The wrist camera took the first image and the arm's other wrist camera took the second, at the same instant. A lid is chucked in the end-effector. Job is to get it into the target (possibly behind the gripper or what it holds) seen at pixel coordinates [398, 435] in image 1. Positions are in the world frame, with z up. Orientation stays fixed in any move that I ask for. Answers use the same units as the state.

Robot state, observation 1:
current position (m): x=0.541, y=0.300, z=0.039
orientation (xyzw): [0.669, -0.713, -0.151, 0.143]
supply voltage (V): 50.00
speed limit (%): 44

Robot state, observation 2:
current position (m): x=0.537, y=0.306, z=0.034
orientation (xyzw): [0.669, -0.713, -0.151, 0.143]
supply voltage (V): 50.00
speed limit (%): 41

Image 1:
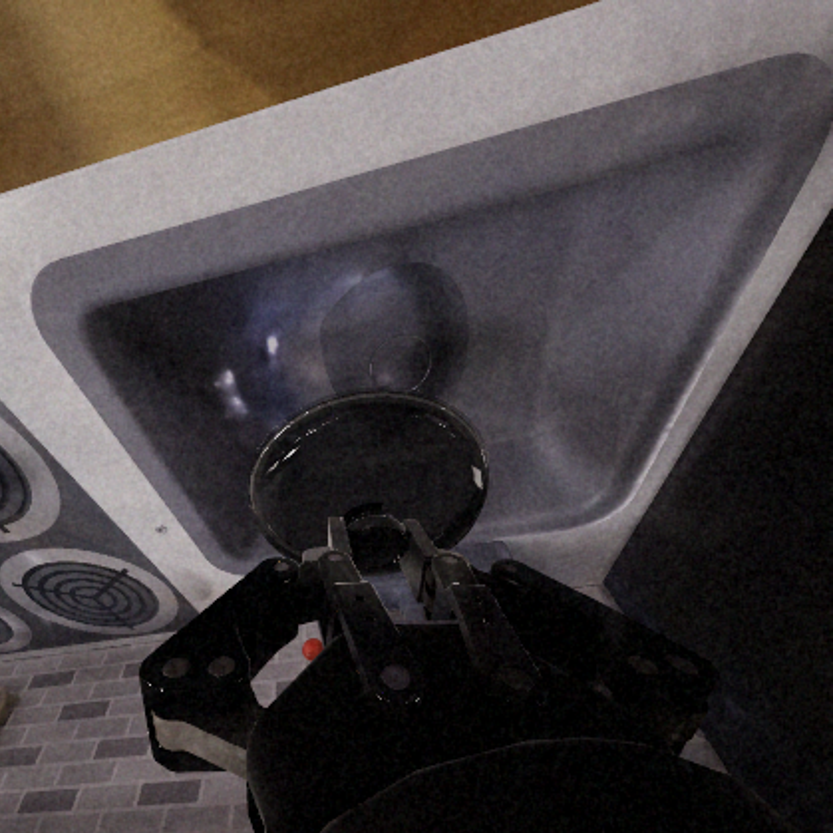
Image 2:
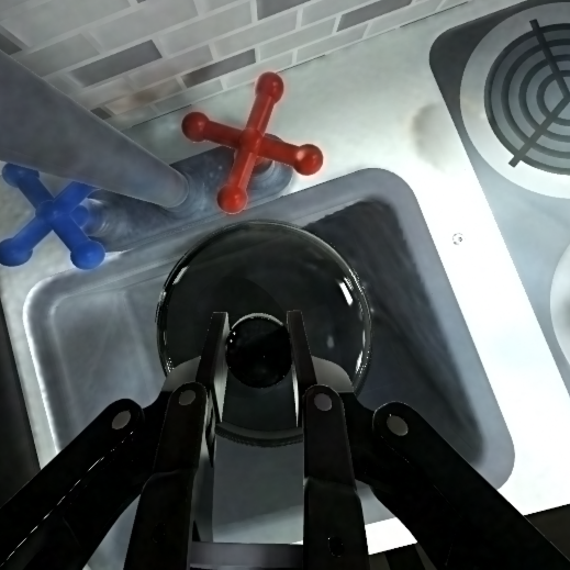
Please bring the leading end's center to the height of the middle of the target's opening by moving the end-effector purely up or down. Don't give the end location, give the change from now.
x=0.000, y=0.000, z=-0.009
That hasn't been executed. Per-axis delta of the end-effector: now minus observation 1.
x=-0.004, y=0.006, z=-0.005
